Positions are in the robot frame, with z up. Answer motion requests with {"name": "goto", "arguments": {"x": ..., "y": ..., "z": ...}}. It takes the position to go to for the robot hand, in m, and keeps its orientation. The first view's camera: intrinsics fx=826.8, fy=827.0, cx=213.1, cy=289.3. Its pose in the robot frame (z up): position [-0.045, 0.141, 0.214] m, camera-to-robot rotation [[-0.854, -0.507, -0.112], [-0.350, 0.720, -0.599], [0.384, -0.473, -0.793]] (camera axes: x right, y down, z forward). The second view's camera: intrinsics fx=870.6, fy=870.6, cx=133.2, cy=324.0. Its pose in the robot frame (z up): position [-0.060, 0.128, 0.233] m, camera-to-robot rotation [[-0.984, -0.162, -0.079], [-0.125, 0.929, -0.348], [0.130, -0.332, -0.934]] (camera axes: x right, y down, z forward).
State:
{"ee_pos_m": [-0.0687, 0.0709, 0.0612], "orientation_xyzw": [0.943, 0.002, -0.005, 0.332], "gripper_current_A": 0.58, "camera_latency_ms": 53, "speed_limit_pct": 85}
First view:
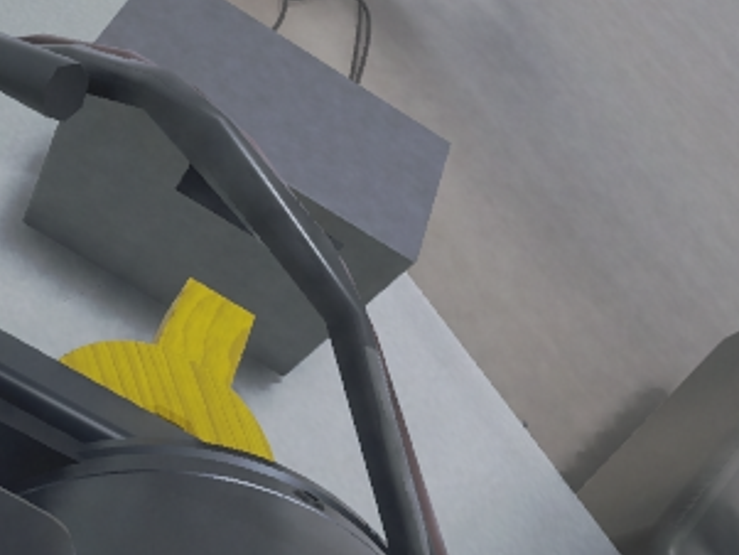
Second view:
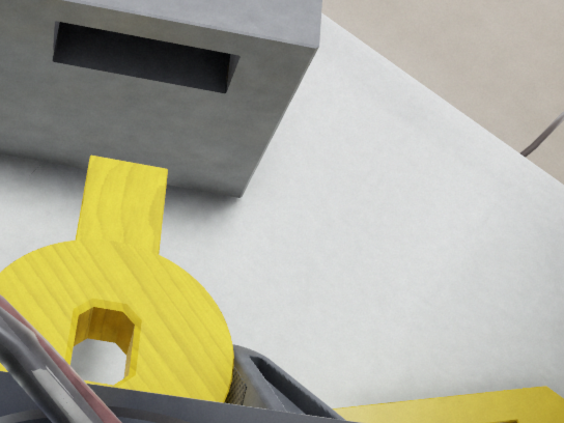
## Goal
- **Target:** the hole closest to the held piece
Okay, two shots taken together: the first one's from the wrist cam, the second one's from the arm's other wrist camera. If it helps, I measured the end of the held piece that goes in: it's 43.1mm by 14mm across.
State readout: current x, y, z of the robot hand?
[-0.0687, 0.0709, 0.0612]

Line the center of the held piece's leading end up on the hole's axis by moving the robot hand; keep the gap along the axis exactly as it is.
{"name": "goto", "arguments": {"x": -0.0687, "y": 0.0709, "z": 0.0635}}
